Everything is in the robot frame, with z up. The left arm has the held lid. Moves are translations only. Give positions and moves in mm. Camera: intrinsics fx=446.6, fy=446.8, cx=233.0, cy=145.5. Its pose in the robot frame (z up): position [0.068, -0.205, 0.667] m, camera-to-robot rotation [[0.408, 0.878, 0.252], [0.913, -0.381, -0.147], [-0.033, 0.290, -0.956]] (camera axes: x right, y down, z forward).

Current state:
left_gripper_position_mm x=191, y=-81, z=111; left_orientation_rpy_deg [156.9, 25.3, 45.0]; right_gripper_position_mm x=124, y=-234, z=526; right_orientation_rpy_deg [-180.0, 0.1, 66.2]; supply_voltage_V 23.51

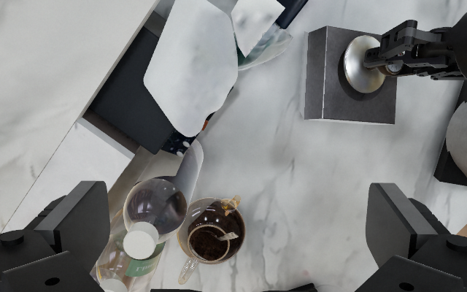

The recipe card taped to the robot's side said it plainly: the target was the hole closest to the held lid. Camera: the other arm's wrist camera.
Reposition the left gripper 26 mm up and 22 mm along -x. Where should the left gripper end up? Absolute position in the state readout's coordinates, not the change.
x=169, y=-81, z=137
